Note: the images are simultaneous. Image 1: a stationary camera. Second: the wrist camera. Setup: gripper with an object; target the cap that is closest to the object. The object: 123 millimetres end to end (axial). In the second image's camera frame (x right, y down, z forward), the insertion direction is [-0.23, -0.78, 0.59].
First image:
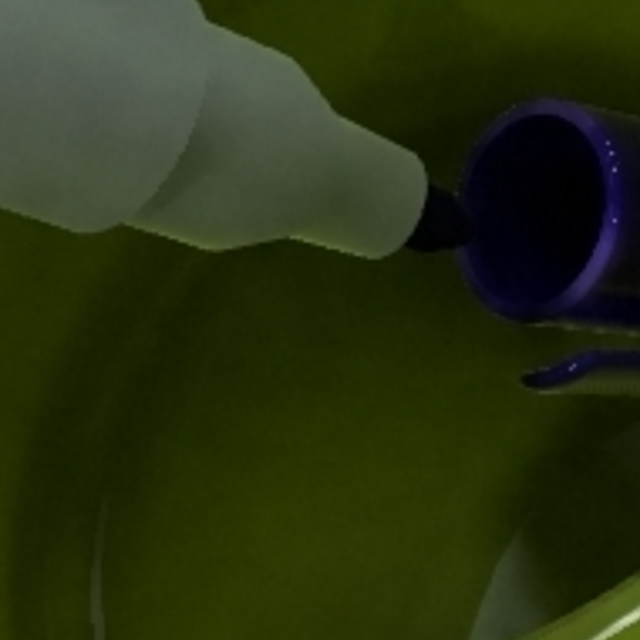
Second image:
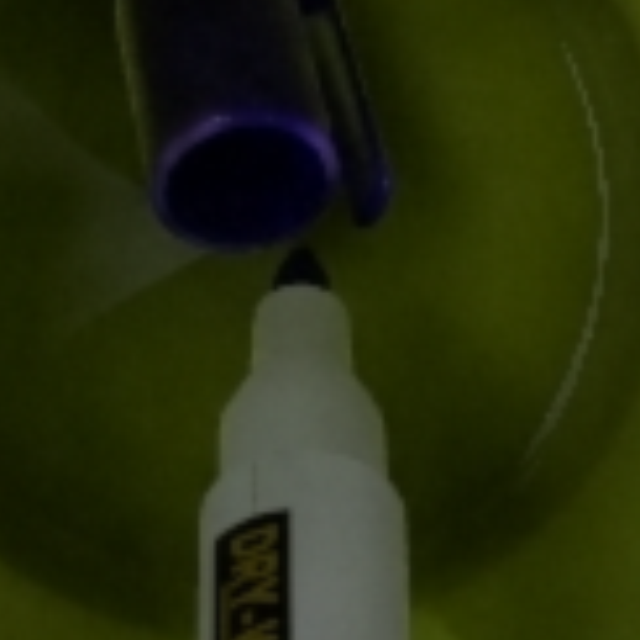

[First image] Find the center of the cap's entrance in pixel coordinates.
[532, 208]

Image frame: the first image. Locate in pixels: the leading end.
[469, 234]

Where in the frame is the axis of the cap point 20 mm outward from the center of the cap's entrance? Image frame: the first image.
[320, 173]

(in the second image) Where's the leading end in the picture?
[300, 251]

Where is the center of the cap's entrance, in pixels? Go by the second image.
[245, 186]

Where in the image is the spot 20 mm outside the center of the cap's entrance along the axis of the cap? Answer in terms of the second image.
[287, 368]

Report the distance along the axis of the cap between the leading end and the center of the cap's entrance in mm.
8 mm

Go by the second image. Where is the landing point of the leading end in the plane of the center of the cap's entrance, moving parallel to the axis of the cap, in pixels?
[284, 181]

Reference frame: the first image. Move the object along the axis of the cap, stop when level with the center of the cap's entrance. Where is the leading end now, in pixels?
[548, 246]

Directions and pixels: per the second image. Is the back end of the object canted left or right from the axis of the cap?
left

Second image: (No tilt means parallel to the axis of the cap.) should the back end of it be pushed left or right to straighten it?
right

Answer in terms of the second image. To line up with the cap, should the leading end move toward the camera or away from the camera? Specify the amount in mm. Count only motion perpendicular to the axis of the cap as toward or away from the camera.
0 mm

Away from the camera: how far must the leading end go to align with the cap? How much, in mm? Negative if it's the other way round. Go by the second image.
0

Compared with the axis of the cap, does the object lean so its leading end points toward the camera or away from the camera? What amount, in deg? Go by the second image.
3.7° away

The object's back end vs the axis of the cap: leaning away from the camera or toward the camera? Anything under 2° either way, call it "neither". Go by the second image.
toward
